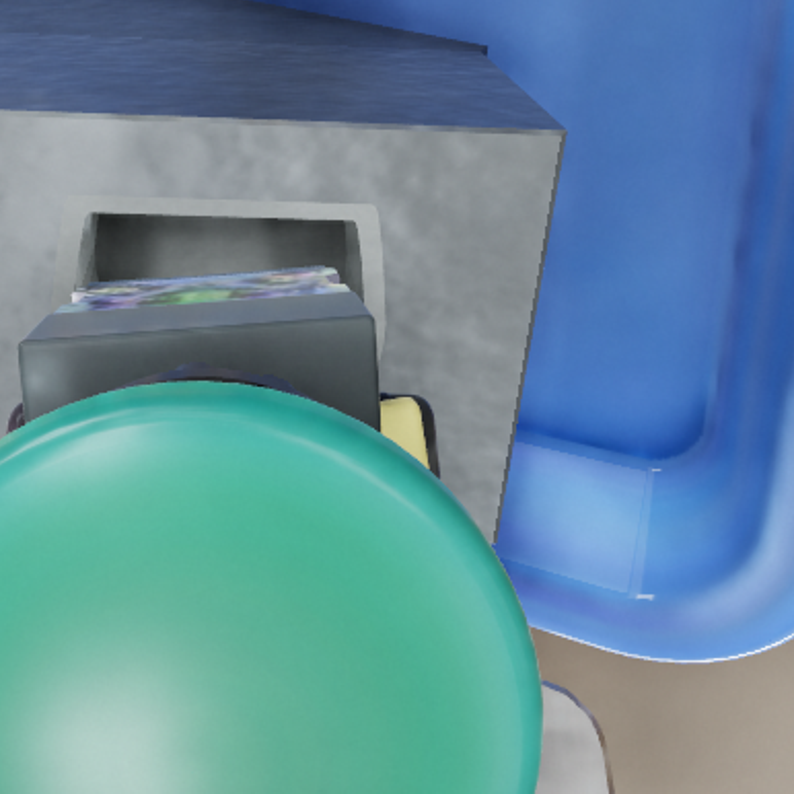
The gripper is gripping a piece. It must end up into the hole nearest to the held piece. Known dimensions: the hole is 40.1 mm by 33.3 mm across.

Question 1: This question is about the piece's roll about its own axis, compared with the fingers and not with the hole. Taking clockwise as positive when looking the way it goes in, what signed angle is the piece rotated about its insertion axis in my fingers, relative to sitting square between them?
-4°
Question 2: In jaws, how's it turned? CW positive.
-4°
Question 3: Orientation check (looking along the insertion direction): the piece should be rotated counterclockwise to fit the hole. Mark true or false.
False
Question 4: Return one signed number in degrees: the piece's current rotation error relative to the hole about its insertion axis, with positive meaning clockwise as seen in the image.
-6
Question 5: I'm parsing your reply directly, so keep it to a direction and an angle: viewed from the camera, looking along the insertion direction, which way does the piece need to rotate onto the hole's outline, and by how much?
clockwise 6°
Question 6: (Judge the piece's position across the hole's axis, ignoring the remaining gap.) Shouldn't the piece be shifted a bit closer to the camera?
Yes
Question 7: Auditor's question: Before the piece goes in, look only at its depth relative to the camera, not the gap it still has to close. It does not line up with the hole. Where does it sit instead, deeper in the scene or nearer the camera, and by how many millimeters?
Deeper in the scene, 2 mm
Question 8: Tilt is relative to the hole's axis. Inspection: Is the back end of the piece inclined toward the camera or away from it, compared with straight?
The back end is inclined 16° toward the camera.
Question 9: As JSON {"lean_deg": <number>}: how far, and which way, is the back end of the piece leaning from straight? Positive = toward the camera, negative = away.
{"lean_deg": 16}
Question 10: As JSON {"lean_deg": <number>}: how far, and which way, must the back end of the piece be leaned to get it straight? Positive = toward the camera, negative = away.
{"lean_deg": -16}
